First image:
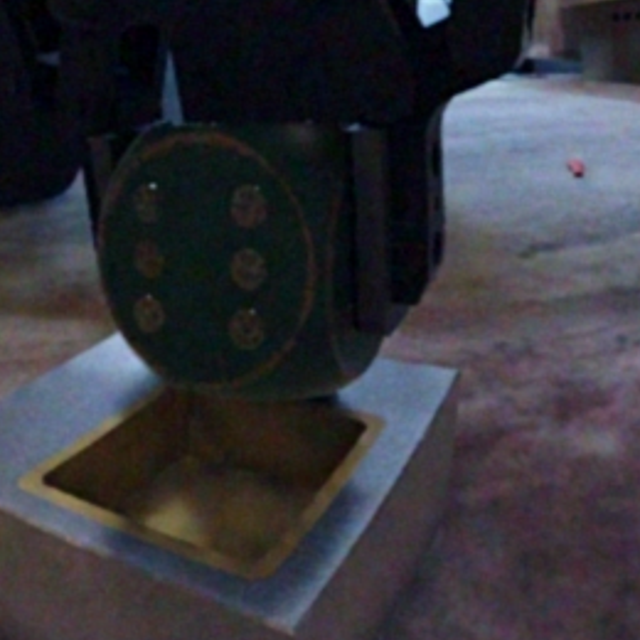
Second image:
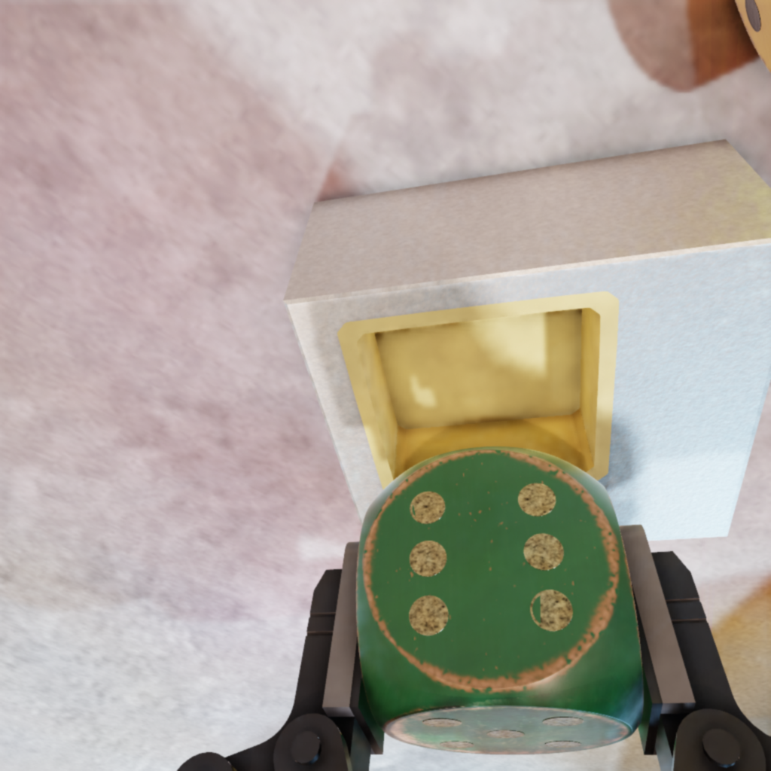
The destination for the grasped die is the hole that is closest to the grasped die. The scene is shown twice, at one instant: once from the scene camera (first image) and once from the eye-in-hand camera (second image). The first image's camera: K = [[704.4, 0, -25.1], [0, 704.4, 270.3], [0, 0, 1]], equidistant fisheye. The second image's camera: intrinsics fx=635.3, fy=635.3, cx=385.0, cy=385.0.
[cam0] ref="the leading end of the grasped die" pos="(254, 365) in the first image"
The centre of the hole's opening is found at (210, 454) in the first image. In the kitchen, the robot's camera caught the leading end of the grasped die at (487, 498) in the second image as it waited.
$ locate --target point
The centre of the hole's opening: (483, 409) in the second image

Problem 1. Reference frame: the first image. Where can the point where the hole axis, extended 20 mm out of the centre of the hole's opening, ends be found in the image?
(205, 365)
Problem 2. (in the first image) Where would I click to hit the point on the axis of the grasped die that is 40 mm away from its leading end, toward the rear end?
(257, 173)
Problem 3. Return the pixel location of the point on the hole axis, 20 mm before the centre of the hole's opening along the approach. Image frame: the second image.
(489, 475)
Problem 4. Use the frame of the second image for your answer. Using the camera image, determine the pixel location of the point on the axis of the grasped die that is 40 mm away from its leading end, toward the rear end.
(501, 680)
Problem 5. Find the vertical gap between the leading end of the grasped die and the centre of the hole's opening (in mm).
12.9 mm
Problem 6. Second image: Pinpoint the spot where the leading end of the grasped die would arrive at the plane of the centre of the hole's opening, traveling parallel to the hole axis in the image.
(484, 458)
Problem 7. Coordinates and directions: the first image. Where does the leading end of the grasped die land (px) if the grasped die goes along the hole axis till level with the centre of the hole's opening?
(255, 419)
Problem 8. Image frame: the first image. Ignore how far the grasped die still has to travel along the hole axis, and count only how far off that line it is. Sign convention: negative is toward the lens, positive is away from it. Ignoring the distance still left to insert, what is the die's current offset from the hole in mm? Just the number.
13.8
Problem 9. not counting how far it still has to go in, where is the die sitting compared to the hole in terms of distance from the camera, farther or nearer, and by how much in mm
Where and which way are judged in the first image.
farther, 13.8 mm
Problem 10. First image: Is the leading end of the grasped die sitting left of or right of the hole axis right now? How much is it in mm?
right, 9.9 mm
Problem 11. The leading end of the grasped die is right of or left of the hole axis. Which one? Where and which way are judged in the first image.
right
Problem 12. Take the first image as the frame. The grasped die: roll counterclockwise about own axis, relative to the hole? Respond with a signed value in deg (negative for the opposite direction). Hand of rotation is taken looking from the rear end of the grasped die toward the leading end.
1
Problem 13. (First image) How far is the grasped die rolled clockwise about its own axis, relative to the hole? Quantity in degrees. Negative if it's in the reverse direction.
-1
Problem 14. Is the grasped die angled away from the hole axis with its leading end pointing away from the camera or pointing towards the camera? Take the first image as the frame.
towards
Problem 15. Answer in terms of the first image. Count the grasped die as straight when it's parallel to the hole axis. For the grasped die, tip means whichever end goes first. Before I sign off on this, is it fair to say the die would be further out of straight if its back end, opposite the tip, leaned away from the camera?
Yes
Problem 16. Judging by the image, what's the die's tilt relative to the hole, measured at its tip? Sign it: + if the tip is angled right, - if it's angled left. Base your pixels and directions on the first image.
-5°
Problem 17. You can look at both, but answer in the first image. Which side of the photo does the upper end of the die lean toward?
The right.
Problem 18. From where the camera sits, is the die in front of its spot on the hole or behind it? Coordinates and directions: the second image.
behind
